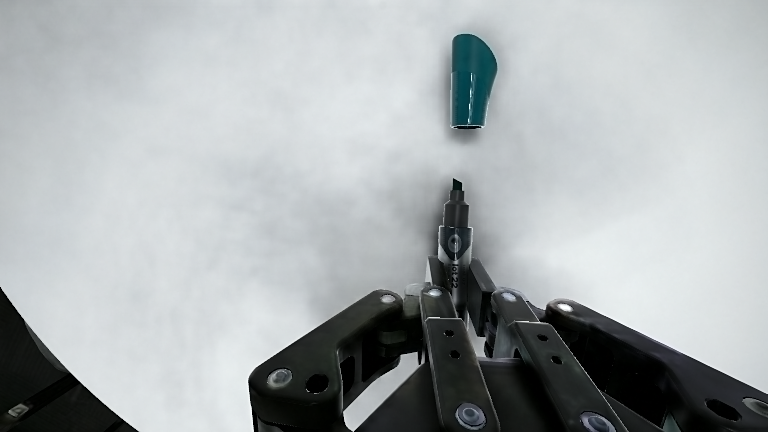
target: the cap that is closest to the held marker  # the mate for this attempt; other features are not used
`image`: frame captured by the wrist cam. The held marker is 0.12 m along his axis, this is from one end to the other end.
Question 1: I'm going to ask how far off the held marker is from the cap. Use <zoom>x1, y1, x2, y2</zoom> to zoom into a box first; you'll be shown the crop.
<zoom>370, 70, 530, 230</zoom>
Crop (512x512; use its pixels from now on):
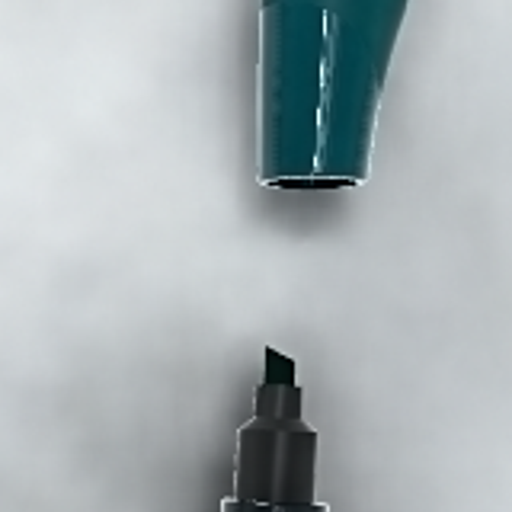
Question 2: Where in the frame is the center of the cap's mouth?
[312, 183]
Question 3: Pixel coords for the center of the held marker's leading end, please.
[275, 347]
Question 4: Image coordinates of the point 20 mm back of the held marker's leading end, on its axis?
[270, 474]
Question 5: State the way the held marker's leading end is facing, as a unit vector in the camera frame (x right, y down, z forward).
[0.04, -1.00, -0.02]
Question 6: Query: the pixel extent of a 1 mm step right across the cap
6.7
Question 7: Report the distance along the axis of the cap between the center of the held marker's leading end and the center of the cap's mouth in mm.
25.1 mm
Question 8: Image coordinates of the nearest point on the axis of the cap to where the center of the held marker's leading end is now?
[302, 347]
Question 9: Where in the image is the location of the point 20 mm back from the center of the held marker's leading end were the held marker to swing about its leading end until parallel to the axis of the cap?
[268, 472]
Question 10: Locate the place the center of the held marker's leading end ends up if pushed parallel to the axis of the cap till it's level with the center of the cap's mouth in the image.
[284, 182]
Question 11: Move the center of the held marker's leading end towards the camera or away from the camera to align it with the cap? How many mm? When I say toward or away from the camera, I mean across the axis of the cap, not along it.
Unclear from this view: somewhere between 4.0 mm towards and 13.0 mm away. A closer look or another angle would help.
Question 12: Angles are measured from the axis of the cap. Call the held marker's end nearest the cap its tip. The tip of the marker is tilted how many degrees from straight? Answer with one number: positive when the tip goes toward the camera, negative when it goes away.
-8°
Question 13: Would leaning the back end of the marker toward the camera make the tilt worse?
Yes
